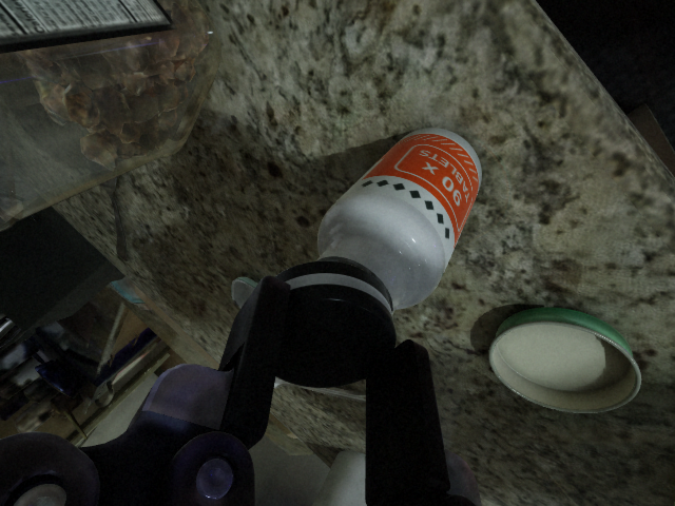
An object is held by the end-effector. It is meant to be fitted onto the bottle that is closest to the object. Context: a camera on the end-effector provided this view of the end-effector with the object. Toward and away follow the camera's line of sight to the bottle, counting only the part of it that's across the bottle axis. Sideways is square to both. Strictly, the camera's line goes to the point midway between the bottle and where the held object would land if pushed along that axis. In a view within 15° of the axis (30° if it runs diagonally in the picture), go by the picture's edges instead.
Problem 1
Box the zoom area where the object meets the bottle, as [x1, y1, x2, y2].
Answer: [180, 180, 420, 420]
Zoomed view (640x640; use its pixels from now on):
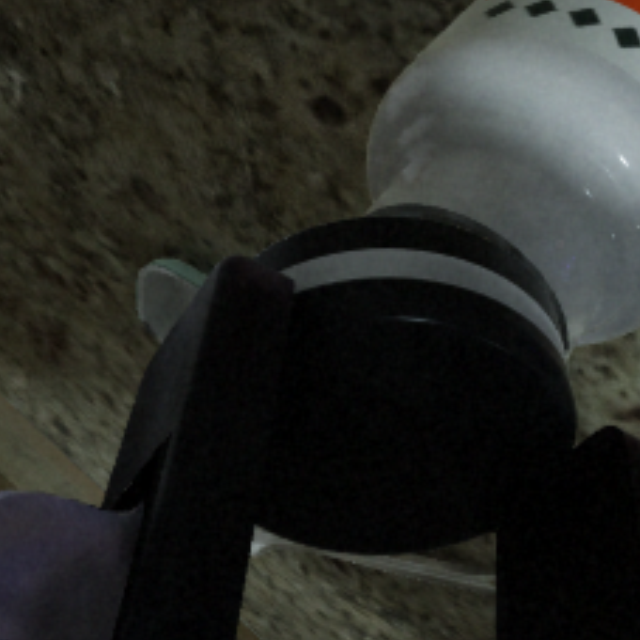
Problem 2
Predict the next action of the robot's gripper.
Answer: Swing the object's tail end 26 degrees left and 15 degrees away from the camera, pivoting on its leading end. Move the object 3.3 mm right and 2.2 mm away from the camera. Then push it straight on.
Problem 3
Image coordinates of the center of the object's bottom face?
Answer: [384, 351]
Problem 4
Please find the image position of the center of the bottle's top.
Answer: [449, 308]
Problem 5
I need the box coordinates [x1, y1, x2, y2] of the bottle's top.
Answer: [341, 203, 568, 401]
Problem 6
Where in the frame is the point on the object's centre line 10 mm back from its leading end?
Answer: [385, 419]
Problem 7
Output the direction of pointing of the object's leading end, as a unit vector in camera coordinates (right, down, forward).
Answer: [-0.04, -0.60, 0.80]
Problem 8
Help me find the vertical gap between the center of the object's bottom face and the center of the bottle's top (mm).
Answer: 12.6
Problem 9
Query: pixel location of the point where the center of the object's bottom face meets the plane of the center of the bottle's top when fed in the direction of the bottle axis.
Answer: [434, 283]
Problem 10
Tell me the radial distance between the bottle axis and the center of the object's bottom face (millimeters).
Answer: 4.0
